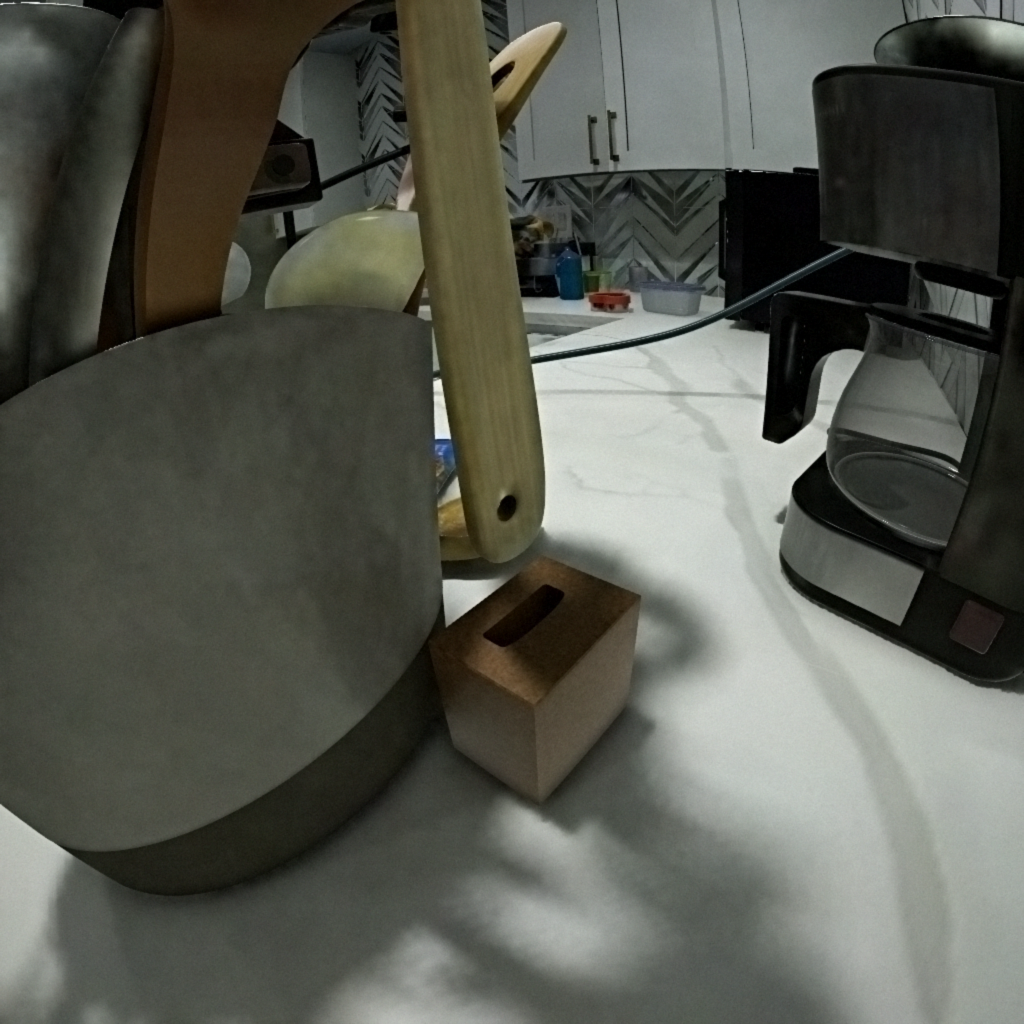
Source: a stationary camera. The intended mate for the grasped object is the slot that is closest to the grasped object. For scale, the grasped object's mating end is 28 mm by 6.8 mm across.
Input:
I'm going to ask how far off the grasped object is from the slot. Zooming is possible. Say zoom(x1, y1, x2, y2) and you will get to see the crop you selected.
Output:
zoom(300, 210, 870, 780)
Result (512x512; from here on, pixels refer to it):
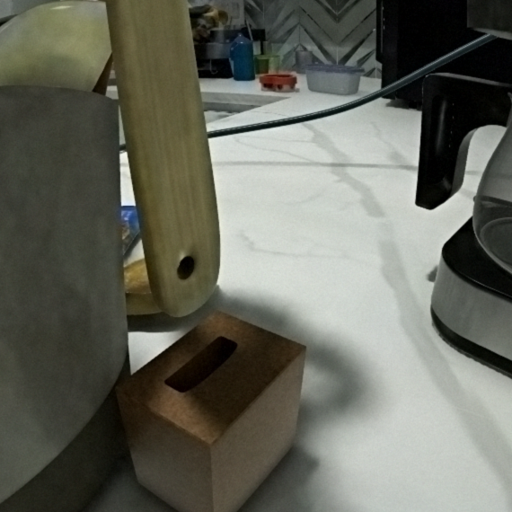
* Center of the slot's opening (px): (204, 363)
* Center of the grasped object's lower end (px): (192, 306)
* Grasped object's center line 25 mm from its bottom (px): (184, 239)
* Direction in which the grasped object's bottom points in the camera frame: [0.09, 0.83, 0.54]
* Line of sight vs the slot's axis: 49°
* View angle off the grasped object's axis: 53°
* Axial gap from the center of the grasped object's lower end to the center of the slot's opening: 21.4 mm
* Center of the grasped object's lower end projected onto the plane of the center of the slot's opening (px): (195, 356)
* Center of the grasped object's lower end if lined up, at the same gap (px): (201, 313)
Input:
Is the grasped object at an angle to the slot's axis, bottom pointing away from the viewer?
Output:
Yes
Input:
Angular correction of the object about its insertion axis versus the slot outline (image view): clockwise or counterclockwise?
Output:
counterclockwise
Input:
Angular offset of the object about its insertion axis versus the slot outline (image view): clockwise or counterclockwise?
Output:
clockwise
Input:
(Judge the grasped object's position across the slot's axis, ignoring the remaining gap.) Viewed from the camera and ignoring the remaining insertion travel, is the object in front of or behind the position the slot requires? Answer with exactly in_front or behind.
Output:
behind
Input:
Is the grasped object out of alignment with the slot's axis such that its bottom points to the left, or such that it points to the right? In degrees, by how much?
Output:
Right, 2°
